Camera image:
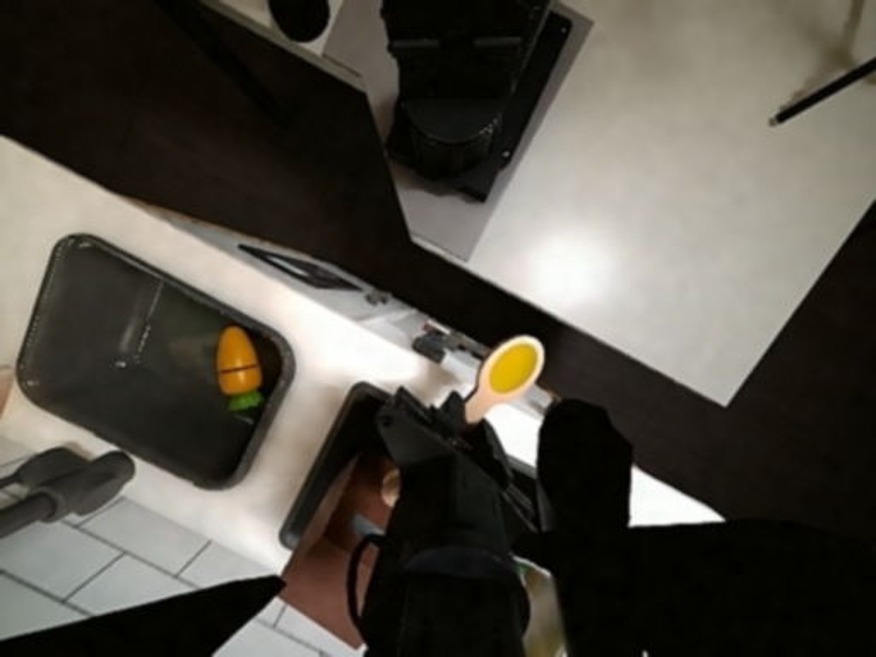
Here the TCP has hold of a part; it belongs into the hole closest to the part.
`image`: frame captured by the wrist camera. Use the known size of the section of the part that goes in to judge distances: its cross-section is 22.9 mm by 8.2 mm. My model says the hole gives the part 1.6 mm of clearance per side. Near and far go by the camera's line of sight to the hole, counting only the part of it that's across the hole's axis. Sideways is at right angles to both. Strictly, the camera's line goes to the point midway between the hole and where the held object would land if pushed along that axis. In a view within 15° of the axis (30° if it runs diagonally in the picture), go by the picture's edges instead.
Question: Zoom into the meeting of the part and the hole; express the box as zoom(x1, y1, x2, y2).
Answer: zoom(300, 420, 480, 600)
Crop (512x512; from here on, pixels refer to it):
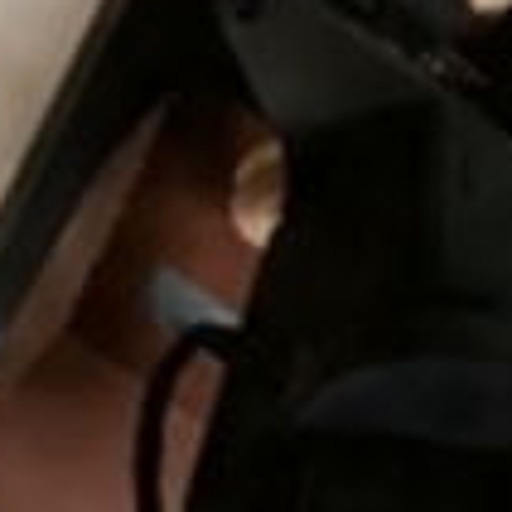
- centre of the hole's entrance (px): [199, 320]
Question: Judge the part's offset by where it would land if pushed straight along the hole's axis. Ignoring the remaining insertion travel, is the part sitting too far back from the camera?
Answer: Yes.
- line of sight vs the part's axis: 57.6 degrees
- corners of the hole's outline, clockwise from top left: [163, 266], [248, 329], [238, 376], [147, 310]
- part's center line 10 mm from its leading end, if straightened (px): [274, 200]
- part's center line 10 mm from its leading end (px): [276, 198]
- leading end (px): [249, 228]
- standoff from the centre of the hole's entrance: 18 mm
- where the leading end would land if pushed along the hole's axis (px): [205, 276]
